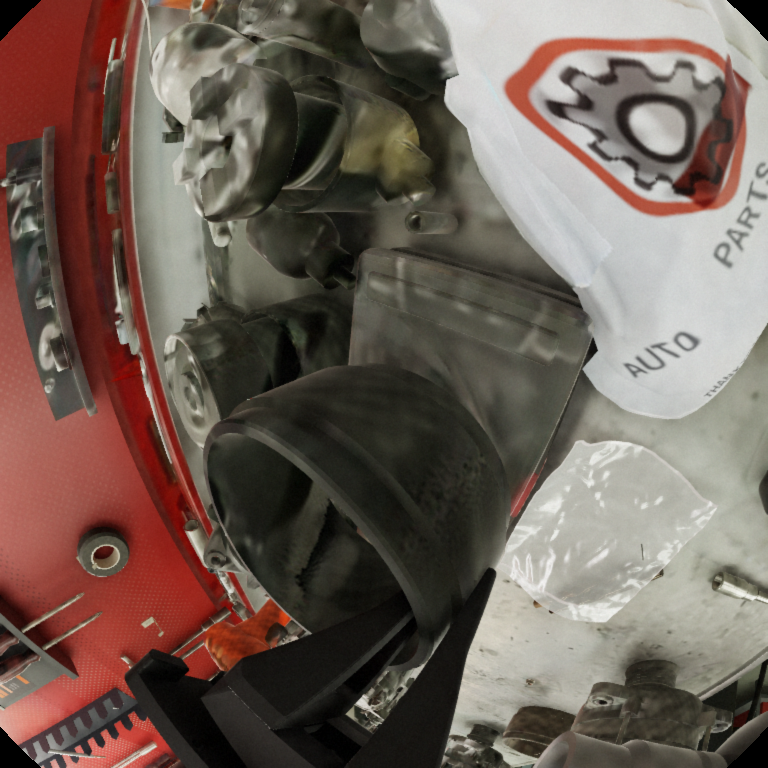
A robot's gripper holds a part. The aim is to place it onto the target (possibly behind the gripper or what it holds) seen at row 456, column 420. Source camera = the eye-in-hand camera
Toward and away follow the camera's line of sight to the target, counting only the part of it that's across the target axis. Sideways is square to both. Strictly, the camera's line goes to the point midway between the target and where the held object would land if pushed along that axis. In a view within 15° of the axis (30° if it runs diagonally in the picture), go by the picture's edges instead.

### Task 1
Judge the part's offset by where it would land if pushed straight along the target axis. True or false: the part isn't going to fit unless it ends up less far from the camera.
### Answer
False
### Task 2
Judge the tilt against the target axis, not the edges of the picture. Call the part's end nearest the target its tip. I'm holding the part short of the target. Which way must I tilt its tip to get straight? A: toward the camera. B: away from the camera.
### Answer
A
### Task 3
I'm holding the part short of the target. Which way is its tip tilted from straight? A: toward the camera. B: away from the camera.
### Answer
B
